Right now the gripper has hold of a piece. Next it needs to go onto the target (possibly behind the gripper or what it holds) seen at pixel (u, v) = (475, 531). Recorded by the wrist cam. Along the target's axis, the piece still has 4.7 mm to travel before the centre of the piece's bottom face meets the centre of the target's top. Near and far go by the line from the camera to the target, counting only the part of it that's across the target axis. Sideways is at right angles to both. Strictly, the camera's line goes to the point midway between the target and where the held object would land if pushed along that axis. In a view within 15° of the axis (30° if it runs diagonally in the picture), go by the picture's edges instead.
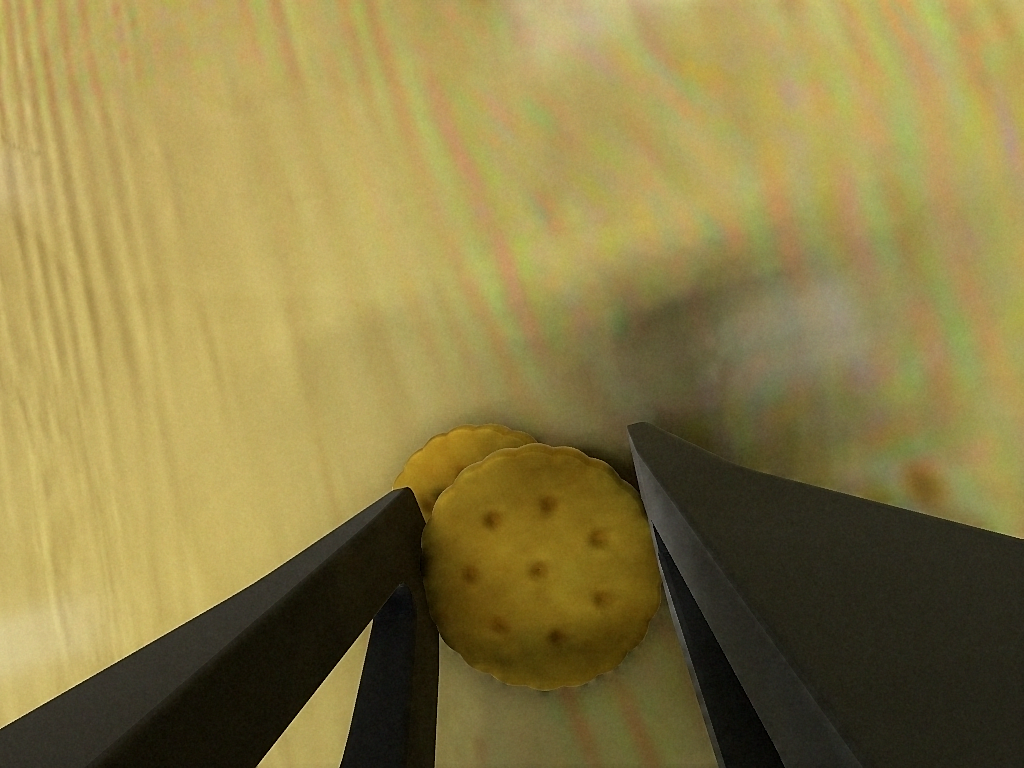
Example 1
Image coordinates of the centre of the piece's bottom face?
(540, 559)
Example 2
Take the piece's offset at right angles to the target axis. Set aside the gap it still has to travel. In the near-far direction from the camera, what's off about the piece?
It's too near the camera.
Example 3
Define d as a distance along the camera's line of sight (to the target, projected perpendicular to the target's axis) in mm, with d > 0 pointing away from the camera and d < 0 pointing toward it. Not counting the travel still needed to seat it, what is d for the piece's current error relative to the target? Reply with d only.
-9
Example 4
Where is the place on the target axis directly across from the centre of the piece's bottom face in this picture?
(463, 536)
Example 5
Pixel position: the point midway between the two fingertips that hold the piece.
(527, 493)
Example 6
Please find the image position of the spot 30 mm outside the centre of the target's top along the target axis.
(375, 576)
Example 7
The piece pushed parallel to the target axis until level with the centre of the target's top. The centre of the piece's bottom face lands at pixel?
(549, 552)
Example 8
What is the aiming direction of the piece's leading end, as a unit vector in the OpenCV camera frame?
[0.09, -0.03, 1.00]
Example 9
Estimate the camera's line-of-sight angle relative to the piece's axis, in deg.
17°
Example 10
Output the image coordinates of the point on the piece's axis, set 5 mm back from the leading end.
(539, 569)
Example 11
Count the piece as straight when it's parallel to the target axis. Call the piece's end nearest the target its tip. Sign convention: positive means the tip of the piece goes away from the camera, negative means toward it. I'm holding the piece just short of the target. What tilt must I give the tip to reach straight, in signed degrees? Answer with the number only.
-10
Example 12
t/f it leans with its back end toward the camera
true
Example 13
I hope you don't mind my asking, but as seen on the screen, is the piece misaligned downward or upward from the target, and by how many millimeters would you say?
Downward, 8 mm
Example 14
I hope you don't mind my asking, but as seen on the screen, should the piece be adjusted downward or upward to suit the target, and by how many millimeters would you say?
Upward, 8 mm
